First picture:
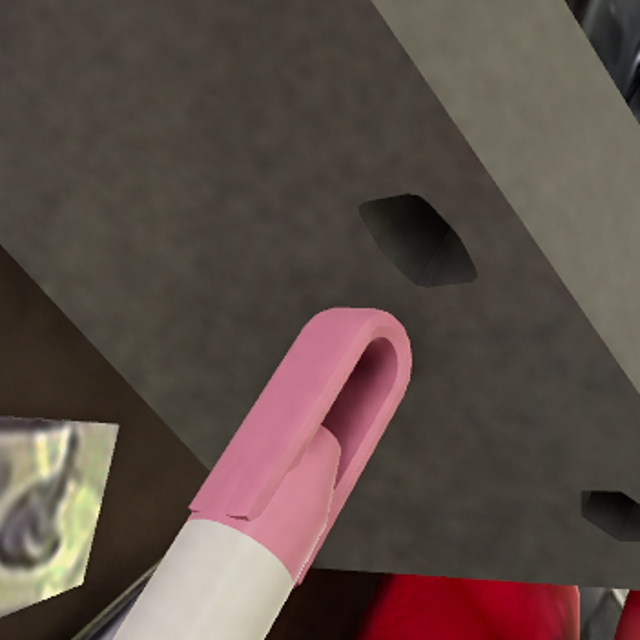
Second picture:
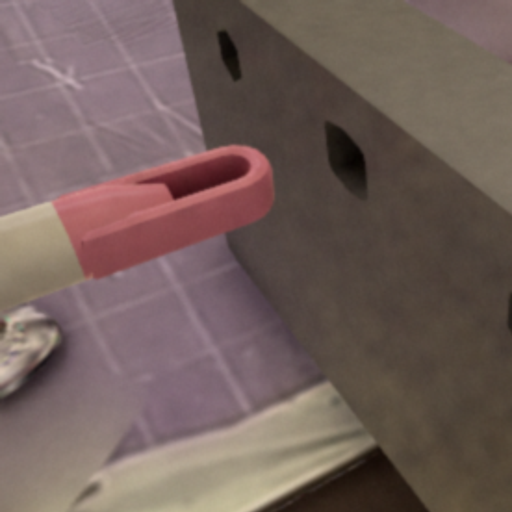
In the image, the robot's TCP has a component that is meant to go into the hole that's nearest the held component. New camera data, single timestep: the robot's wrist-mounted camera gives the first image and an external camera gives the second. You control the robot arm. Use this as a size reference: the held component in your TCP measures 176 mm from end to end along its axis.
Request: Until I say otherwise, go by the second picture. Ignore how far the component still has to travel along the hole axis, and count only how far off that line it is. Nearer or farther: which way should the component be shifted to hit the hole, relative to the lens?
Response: Farther
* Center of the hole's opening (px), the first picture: (417, 242)
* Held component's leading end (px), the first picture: (376, 322)
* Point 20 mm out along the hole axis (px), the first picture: (344, 363)
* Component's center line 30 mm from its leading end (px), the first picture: (251, 533)
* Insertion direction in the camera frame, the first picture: [0.45, -0.70, 0.55]
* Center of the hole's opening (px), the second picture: (346, 161)
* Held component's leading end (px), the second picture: (269, 173)
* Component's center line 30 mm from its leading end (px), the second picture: (88, 234)
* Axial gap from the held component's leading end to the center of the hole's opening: 14 mm
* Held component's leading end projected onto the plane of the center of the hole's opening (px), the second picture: (343, 149)
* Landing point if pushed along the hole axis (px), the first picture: (428, 236)
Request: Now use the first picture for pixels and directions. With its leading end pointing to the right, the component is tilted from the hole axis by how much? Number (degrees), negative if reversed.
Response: 0
